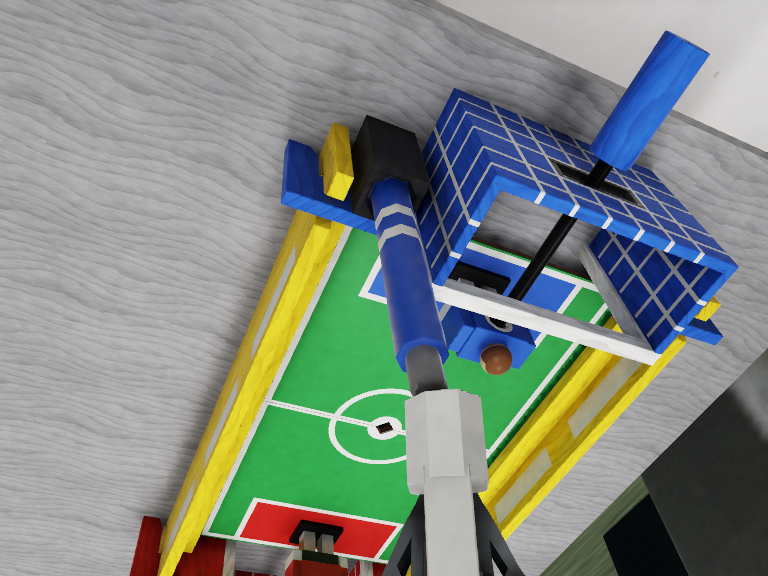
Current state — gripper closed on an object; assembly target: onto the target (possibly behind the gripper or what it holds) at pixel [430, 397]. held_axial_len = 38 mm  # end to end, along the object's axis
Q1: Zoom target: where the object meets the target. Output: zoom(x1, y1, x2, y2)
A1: zoom(360, 336, 600, 576)
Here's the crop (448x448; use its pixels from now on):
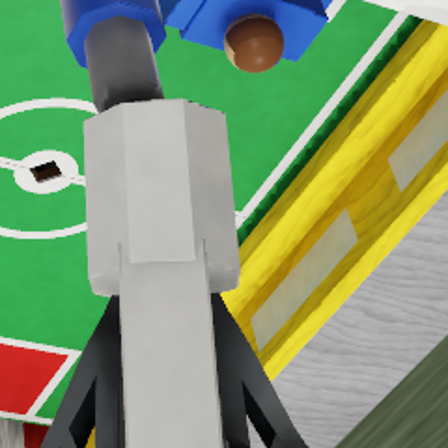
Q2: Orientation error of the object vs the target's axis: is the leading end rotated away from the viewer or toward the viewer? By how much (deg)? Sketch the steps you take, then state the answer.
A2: If it were straight, the object would be seen about 48° from end-on
It's seen about 69° from end-on
Its back end leans 69 - 48 = 21° away from the viewer, so its leading end points toward the viewer
=> Toward, 21°
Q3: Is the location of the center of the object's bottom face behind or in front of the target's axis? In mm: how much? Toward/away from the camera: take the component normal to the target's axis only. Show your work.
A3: Leading end at (154, 125), target at (131, 115)
Gap along the axis ≈ 3.6 mm
Pushed straight on, it lands at (149, 103)
Its miss has a component of 8.7 px toward the viewer
Scale that way ≈ 5.83 px/mm
Offset = 8.7 / 5.83 = 1.5 mm
=> In front, 1.5 mm
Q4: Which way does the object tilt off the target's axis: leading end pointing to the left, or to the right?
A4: Right
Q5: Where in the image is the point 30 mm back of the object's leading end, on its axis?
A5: (172, 402)
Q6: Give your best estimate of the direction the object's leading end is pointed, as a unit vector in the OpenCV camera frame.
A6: [-0.01, -0.85, 0.52]
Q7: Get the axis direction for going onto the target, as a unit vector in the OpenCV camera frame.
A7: [-0.09, -0.60, 0.79]
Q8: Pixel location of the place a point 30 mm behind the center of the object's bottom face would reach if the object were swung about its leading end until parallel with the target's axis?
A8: (205, 358)
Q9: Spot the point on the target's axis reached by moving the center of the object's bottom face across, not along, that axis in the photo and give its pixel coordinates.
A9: (136, 138)
